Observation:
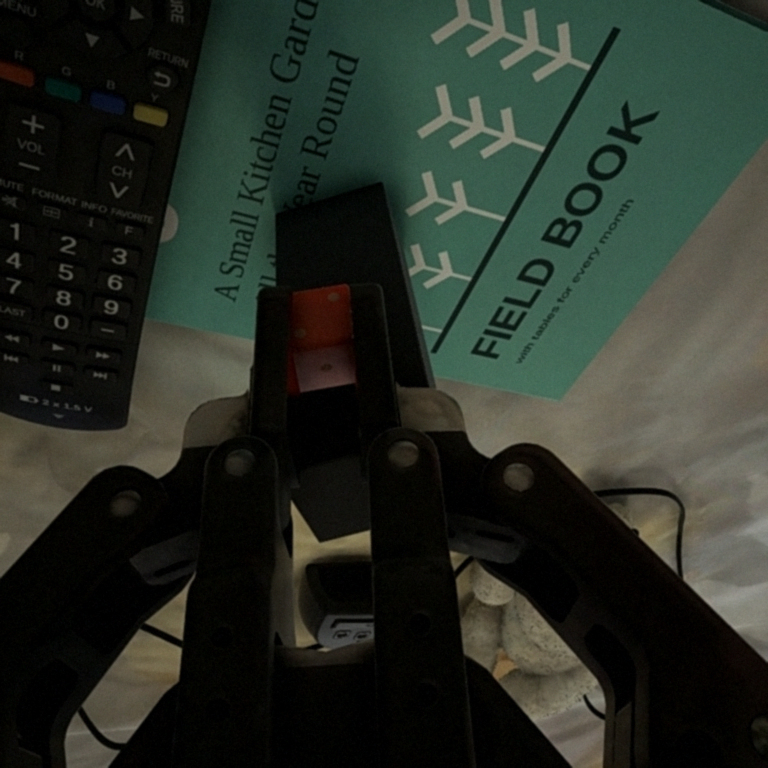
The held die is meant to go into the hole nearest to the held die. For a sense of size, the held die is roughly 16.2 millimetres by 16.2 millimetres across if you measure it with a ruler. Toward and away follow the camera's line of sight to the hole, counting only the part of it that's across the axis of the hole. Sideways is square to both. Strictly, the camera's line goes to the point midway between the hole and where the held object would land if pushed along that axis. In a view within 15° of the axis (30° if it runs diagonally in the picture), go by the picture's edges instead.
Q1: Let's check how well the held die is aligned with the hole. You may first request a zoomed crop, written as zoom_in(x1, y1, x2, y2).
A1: zoom_in(220, 300, 410, 490)
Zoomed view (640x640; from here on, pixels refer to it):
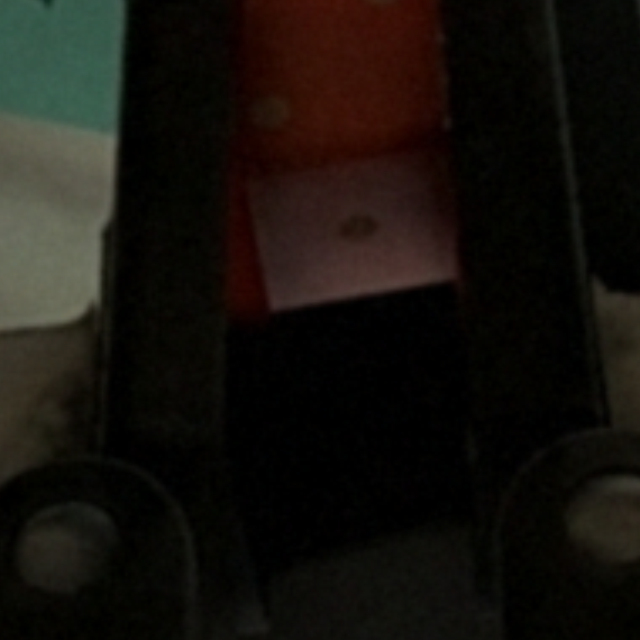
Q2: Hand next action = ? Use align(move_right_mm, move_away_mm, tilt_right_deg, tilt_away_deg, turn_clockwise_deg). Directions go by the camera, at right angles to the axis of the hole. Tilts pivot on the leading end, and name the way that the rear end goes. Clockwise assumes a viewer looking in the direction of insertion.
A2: align(0.3, -0.2, -11, 12, 4)
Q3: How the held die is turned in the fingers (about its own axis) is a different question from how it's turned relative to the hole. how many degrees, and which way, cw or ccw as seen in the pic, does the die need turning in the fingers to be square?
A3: 8° cw
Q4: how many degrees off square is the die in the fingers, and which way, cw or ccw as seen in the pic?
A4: 8° ccw
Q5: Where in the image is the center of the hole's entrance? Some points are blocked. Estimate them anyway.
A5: x=402, y=308
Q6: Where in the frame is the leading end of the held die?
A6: x=349, y=208
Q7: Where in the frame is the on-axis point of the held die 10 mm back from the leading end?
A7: x=336, y=113
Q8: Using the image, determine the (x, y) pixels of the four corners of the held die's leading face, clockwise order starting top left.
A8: x=217, y=139, x=444, y=100, x=488, y=281, x=247, y=325
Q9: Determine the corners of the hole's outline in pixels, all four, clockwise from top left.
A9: x=272, y=252, x=515, y=183, x=543, y=370, x=280, y=442
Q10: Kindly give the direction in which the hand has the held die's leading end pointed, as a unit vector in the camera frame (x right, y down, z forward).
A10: [0.01, 0.58, 0.81]
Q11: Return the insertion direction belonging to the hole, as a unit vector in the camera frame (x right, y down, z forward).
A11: [0.27, 0.66, 0.70]
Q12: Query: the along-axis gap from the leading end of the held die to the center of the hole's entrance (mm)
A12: 10.4 mm
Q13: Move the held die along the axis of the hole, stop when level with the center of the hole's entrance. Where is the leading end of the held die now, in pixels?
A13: x=397, y=309
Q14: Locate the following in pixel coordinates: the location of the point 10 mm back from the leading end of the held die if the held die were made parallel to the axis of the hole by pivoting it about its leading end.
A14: x=298, y=102
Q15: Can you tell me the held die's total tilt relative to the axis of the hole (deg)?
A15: 16°
